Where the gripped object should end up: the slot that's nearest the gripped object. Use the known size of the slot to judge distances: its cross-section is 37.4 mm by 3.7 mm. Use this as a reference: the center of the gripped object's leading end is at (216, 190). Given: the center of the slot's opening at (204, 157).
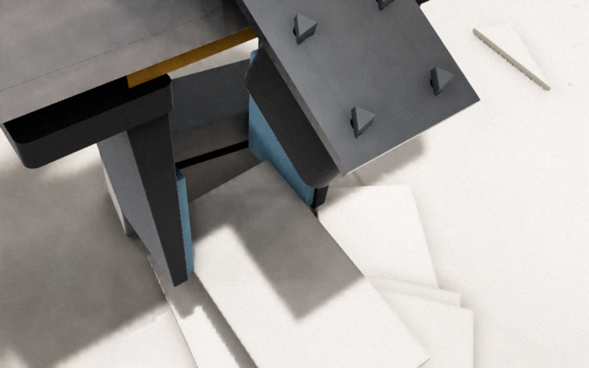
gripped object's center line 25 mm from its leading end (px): (264, 254)
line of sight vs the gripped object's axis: 60°
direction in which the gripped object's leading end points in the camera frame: [-0.57, -0.69, 0.44]
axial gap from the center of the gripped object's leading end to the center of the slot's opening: 15.5 mm
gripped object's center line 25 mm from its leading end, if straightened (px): (252, 260)
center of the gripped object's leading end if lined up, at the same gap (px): (224, 196)
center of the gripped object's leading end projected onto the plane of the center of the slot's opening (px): (196, 151)
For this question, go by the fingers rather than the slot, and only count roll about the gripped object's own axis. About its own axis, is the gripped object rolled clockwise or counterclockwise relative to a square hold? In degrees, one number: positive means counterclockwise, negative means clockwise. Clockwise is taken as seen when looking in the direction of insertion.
+6
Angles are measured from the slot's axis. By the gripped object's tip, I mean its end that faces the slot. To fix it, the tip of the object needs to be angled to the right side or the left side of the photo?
It needs to be angled to the right side.
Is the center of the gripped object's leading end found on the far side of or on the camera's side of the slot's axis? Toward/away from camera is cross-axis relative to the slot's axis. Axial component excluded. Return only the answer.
camera's side
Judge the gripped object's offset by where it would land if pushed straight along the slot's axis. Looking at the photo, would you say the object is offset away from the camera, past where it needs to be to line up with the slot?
No
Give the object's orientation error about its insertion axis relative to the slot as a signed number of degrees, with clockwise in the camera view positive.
-6°
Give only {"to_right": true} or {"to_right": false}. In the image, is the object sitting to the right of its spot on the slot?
{"to_right": false}
